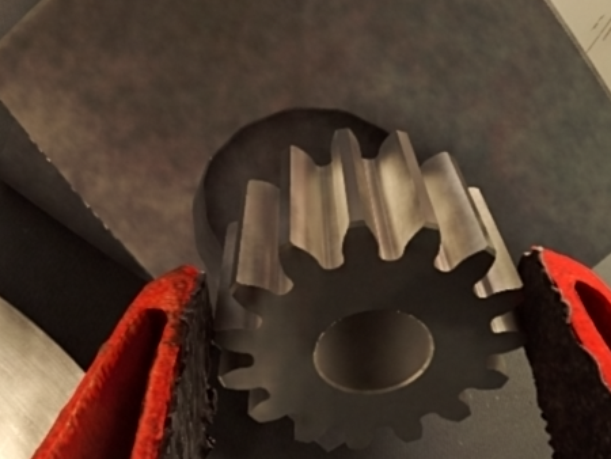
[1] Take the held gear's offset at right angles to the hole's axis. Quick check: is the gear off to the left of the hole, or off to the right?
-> It's off to the right.
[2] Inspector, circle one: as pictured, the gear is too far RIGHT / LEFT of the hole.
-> Right
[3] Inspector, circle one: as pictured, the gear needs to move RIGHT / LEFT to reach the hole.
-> Left
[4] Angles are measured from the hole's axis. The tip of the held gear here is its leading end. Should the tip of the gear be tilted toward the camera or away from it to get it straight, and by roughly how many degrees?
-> Away from the camera, 13°
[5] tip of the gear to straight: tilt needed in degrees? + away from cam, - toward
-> +13°
